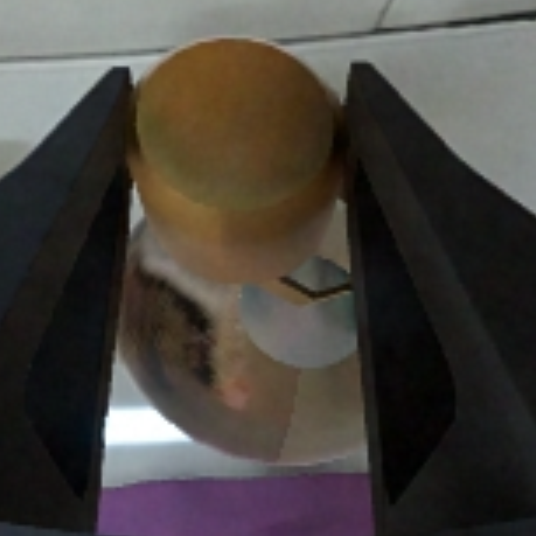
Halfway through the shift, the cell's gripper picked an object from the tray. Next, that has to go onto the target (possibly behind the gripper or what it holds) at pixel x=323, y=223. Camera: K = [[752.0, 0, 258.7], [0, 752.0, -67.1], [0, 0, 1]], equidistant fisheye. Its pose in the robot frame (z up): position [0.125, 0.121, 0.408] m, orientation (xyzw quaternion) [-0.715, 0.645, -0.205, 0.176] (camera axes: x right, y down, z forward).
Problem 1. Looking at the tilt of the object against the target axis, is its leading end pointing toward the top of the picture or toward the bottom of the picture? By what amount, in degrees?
11.3° down
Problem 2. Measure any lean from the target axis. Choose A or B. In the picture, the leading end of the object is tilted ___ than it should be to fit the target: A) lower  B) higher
A
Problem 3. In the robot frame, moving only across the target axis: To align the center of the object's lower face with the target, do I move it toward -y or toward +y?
-y
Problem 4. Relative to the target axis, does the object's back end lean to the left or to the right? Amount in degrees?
0.3° left
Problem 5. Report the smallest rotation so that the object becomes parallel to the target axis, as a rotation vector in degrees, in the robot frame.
[1, -11, 0]
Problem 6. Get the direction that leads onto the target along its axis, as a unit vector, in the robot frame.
[0.00, 0.00, -1.00]
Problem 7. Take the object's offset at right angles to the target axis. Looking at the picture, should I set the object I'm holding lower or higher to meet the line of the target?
lower
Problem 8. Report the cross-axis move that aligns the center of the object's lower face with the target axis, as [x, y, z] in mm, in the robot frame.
[-3.1, -15.8, 0.0]
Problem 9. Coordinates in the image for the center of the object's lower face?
(238, 195)
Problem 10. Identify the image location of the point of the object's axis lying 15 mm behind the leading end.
(242, 159)
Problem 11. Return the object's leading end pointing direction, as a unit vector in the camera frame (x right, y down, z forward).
[-0.06, 0.67, 0.74]
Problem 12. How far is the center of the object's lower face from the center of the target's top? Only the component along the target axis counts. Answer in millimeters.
Unclear from nearly end-on: probably 1 to 16 mm. A look from the side would help.
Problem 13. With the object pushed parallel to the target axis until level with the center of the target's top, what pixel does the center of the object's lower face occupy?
(237, 199)
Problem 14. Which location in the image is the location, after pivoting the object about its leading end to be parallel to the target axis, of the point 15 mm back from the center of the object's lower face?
(242, 177)
